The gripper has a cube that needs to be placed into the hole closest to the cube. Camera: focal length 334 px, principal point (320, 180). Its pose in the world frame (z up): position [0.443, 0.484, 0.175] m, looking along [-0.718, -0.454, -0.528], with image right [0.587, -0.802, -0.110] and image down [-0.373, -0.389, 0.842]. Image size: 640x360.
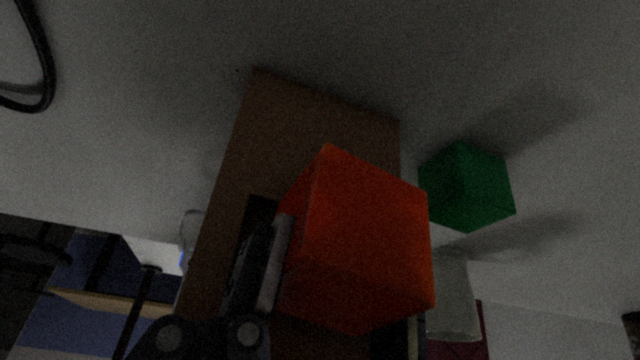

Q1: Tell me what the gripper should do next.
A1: Tilt the cube's tail end 6° left and 7° down in the image, pivoting on its leading end. Roll it 6° counterclockwise, as seen from its tail end. Move the cube 8.3 mm left and 9.5 mm up in the image. Then slide it straight in.

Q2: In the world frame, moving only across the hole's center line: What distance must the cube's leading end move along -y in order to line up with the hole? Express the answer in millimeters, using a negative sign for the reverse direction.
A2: -9.0

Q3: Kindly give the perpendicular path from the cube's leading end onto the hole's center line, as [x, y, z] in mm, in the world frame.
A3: [-2.4, 9.0, -8.5]

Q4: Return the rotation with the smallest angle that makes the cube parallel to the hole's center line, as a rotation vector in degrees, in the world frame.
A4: [2, -7, 6]

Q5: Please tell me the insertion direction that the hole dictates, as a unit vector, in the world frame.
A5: [-0.97, -0.25, 0.00]
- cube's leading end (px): (315, 265)
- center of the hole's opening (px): (289, 253)
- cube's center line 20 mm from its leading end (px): (336, 248)
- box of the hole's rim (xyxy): [222, 193, 340, 318]
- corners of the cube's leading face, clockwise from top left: (278, 202), (363, 238), (356, 338), (249, 302)
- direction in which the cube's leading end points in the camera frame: [-0.46, 0.53, 0.71]
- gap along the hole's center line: 15.4 mm
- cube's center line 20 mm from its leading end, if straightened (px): (332, 253)
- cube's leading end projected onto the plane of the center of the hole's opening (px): (304, 273)
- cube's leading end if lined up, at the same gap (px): (298, 243)
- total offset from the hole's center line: 12.6 mm
